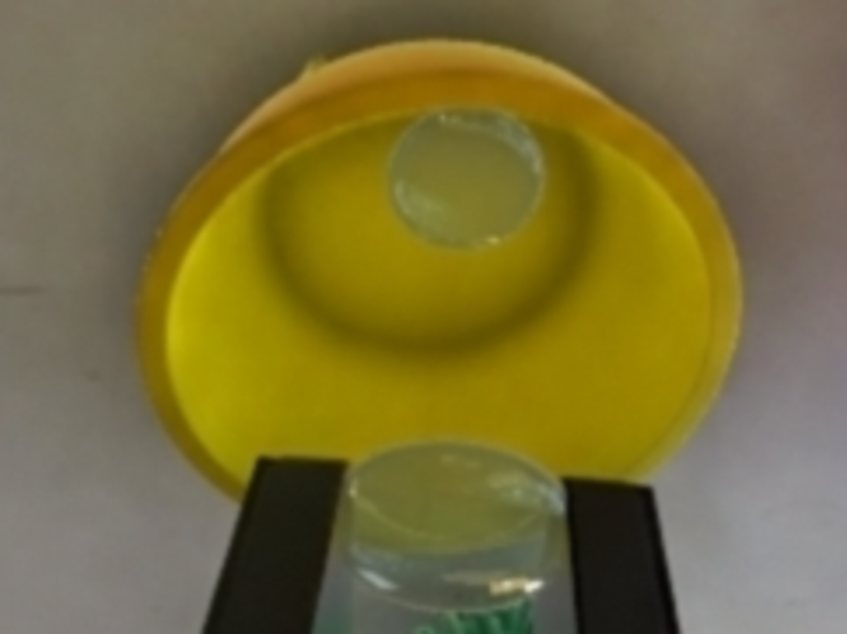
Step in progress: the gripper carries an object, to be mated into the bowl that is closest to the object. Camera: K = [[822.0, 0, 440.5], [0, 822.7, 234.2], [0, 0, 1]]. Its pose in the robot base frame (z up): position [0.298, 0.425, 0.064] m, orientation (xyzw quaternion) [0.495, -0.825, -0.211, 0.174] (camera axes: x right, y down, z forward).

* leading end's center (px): (453, 496)
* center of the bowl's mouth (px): (445, 360)
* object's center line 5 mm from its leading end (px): (450, 552)
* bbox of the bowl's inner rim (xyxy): [168, 109, 712, 539]
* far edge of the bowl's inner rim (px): (465, 537)
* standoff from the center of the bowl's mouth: 15.0 mm
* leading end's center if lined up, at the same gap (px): (459, 477)
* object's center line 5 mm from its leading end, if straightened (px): (459, 545)
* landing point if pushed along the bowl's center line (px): (439, 378)

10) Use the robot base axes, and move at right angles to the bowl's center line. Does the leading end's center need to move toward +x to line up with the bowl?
yes

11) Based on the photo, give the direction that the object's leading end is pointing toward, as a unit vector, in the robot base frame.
[0.10, -0.21, -0.97]

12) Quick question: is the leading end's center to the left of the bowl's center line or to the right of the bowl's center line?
left

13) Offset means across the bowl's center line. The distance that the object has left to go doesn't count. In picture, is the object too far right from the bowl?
No

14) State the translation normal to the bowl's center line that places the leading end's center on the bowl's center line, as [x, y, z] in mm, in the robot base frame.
[1.7, -1.5, 0.0]

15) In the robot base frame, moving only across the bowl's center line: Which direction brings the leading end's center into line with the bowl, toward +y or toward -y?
-y

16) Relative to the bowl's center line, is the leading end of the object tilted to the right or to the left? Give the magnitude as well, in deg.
right, 9°

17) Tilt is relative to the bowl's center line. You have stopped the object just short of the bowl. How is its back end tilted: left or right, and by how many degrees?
Left, 9°

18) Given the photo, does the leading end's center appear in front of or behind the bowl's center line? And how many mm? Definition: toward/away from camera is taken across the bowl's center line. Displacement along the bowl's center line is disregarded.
behind, 2.1 mm

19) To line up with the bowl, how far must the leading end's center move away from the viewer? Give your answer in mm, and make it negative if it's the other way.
-2.1

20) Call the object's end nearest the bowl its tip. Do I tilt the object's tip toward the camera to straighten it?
No.

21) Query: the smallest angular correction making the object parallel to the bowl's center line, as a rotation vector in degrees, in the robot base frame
[12, 6, 0]
